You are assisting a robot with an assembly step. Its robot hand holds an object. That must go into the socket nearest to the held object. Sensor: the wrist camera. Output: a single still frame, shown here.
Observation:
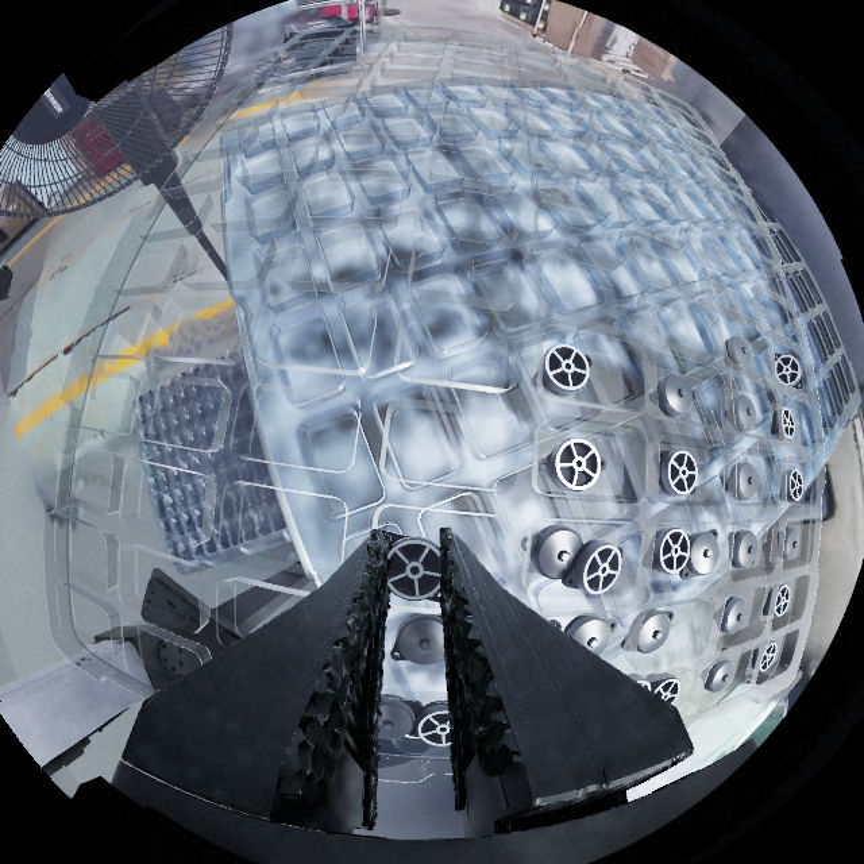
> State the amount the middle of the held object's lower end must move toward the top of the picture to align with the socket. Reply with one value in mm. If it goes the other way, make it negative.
4
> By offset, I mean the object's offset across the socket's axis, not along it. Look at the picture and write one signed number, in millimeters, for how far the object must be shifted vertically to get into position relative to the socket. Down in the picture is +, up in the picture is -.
-4 mm
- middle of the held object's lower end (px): [414, 566]
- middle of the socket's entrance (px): [438, 552]
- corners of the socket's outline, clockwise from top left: [373, 501], [511, 514], [501, 597], [364, 586]
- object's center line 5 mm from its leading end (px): [414, 569]
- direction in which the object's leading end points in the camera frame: [-0.05, 0.21, 0.98]
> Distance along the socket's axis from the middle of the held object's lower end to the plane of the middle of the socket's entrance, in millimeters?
Unclear when looking along the axis: roughly 0 to 8 mm. A side view would settle it.
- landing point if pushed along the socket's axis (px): [414, 565]
